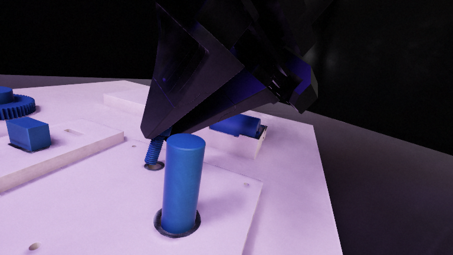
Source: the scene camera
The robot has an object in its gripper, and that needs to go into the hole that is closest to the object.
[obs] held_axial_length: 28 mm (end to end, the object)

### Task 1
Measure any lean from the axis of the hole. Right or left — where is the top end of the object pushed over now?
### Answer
It is pushed over to the right.

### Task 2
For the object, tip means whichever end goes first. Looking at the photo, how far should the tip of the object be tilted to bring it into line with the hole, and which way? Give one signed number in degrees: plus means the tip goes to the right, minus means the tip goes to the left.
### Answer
14°

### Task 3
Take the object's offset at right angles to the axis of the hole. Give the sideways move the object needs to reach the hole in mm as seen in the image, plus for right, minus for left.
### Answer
+2.8 mm

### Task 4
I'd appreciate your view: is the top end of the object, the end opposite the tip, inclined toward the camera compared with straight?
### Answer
No
